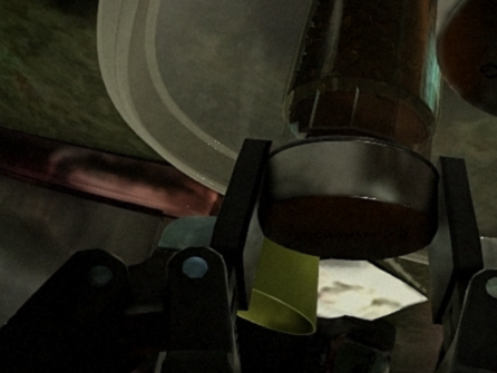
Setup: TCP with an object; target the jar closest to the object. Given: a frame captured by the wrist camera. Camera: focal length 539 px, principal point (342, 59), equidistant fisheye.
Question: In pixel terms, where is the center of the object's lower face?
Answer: (349, 180)
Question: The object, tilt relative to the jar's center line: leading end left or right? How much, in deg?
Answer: Left, 5°
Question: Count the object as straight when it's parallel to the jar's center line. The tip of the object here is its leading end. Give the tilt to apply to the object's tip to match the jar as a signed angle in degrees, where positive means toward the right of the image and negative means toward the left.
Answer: +5°
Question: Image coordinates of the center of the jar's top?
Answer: (351, 167)
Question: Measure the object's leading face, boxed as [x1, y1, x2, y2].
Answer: [260, 132, 440, 215]
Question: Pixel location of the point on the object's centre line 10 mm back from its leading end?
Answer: (346, 216)
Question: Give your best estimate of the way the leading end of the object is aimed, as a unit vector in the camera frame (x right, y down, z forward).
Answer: [0.08, -0.77, 0.63]
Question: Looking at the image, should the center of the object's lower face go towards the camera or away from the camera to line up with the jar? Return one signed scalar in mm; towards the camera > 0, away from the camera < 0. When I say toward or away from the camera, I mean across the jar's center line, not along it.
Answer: 3.3
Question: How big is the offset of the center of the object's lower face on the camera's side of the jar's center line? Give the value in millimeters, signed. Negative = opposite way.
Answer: -3.3
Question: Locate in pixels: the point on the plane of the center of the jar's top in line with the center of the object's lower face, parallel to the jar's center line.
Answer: (350, 172)
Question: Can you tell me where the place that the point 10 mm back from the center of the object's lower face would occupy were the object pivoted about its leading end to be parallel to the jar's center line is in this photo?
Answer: (343, 216)
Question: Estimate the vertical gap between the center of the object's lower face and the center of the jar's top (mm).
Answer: 2.0 mm
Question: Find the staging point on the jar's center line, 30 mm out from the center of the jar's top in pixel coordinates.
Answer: (331, 284)
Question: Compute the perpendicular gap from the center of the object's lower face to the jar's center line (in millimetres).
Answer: 3.3 mm
